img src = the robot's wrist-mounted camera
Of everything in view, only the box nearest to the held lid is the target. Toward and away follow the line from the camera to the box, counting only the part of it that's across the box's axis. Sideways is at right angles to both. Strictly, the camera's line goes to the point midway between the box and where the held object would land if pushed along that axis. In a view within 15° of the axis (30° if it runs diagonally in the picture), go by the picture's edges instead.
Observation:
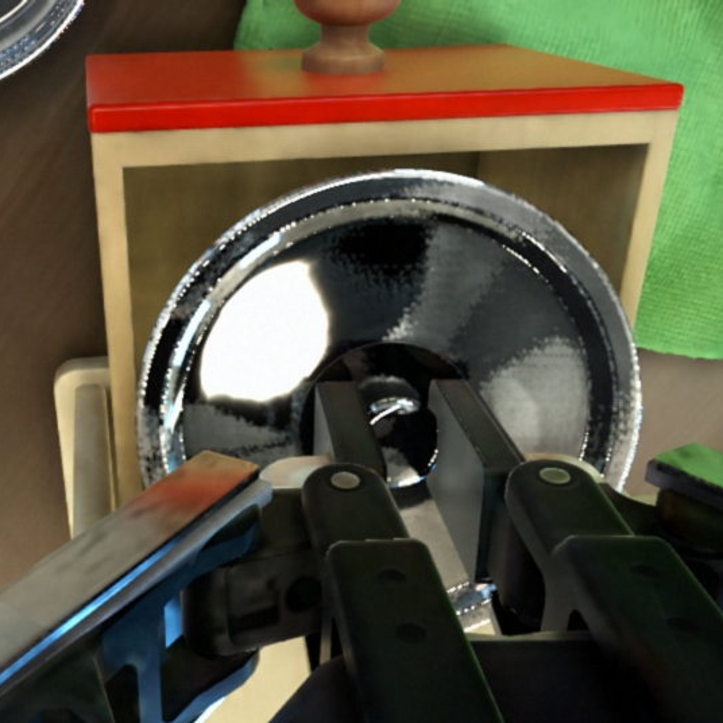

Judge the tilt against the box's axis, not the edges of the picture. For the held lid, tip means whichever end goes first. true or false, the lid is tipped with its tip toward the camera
false
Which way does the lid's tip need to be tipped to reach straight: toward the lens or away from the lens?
Toward the lens, by 13°.
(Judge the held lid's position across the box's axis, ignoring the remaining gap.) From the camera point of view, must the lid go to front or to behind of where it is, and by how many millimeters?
To behind, 7.3 mm
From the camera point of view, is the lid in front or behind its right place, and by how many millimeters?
In front, 7.3 mm
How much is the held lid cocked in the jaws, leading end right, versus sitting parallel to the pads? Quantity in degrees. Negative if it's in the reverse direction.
0
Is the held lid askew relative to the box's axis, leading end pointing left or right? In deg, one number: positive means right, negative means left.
1
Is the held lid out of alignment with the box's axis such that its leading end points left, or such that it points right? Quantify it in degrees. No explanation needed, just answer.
1° right
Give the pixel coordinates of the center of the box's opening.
x=375, y=416
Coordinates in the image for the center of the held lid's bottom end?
x=384, y=422
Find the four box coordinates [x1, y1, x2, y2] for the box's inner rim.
[120, 142, 651, 639]
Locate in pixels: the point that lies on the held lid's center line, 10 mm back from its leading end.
x=394, y=440
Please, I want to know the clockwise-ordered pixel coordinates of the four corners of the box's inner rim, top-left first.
x=120, y=166, x=651, y=142, x=557, y=594, x=151, y=639
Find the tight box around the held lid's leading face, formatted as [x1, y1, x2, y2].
[170, 205, 599, 611]
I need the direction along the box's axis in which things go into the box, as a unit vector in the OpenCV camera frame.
[-0.14, -0.46, 0.88]
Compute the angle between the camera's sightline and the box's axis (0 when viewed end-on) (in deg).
34
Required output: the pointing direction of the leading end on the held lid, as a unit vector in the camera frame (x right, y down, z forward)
[0.00, -0.30, 0.96]
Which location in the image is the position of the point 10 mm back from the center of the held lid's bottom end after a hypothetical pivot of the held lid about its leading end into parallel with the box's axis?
x=400, y=448
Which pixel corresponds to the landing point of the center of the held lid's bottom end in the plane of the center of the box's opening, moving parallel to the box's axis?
x=364, y=389
